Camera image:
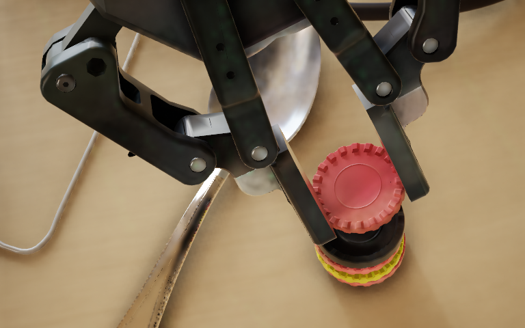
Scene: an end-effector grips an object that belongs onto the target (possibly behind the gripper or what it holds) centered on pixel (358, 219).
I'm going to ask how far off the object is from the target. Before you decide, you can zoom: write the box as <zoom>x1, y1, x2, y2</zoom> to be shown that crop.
<zoom>270, 90, 500, 320</zoom>
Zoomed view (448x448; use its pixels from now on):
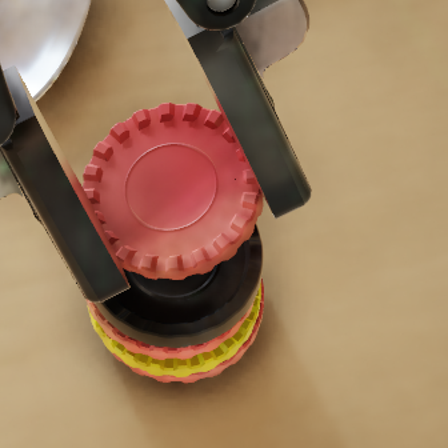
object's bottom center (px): (175, 195)
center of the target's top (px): (173, 251)
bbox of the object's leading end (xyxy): [87, 113, 265, 281]
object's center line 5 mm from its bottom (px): (169, 185)
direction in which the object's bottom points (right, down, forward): [0.29, 0.40, 0.87]
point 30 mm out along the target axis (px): (173, 182)
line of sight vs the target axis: 22 degrees
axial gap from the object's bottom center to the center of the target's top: 6.6 mm
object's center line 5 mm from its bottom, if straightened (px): (175, 184)
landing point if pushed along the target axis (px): (175, 210)

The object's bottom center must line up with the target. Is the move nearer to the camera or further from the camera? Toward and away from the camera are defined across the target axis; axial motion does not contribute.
nearer

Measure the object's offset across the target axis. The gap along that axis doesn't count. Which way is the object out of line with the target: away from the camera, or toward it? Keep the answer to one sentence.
It is out of line away from the camera.
